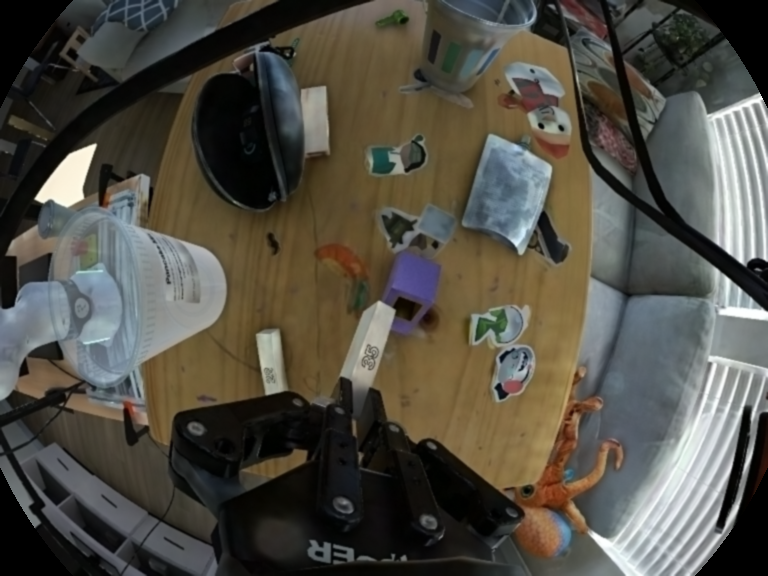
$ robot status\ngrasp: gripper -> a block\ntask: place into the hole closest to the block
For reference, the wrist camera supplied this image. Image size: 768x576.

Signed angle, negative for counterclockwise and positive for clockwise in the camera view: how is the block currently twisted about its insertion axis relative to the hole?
16.0°
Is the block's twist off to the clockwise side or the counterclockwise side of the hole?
clockwise
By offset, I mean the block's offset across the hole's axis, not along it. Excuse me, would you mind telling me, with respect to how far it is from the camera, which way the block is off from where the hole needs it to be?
Too near the camera
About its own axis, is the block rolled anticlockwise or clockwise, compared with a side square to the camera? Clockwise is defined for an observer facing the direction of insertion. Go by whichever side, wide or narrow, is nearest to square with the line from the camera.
clockwise
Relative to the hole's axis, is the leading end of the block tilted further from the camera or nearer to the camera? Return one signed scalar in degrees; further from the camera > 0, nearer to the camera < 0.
-0.6
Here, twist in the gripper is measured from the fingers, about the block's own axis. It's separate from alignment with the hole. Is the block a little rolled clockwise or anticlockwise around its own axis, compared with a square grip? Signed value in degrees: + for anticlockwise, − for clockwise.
-8.4
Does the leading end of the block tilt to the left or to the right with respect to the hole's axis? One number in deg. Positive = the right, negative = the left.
1.0
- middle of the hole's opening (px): [405, 309]
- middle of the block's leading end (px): [379, 310]
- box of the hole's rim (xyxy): [389, 296, 422, 321]
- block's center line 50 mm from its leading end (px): [355, 378]
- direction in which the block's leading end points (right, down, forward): [0.28, -0.80, 0.53]
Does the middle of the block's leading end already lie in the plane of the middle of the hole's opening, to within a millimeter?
no
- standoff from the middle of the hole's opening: 11 mm
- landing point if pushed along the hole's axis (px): [383, 297]
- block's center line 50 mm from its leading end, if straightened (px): [356, 379]
